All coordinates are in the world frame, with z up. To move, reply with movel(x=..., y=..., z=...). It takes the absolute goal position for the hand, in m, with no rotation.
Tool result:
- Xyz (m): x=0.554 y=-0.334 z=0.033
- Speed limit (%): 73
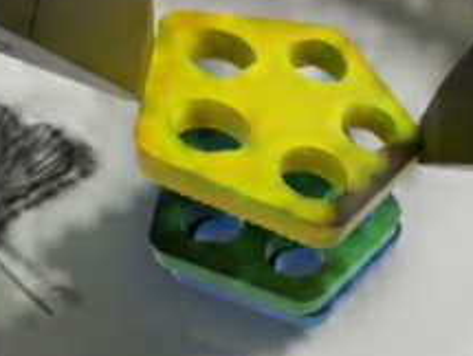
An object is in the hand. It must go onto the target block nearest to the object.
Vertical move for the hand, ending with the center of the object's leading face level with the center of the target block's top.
movel(x=0.554, y=-0.334, z=0.015)
